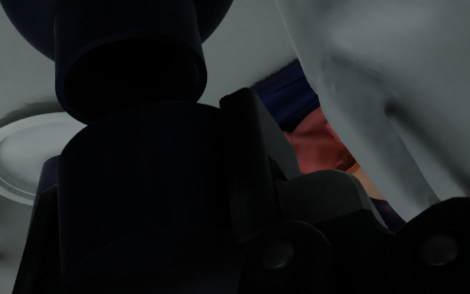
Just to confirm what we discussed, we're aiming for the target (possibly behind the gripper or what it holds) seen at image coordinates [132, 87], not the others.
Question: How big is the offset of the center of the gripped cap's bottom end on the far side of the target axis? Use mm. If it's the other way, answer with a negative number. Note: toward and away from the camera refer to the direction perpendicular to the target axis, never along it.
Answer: -1
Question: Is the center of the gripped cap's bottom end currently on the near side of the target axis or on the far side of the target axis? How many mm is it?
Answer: 1 mm to the near side
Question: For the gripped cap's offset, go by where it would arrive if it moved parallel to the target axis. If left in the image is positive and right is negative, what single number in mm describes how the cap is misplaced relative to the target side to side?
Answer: -3 mm
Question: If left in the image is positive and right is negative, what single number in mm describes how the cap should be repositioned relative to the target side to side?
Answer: +3 mm
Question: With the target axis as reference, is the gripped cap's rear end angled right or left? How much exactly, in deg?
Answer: 2° right
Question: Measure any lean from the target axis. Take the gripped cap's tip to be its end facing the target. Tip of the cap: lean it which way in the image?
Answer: Right
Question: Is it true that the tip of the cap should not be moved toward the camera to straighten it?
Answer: No
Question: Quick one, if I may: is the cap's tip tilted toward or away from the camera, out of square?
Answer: Away
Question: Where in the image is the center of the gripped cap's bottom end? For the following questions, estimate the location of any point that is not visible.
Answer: [155, 162]
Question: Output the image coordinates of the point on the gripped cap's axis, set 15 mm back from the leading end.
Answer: [165, 224]
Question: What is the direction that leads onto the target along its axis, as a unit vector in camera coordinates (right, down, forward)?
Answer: [-0.10, -0.83, 0.56]
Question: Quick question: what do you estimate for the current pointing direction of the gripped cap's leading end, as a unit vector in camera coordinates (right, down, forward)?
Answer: [-0.13, -0.80, 0.58]
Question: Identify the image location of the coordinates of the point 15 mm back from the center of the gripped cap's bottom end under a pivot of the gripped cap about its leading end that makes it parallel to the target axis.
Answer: [163, 226]
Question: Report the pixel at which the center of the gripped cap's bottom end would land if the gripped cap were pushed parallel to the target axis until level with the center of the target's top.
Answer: [144, 84]
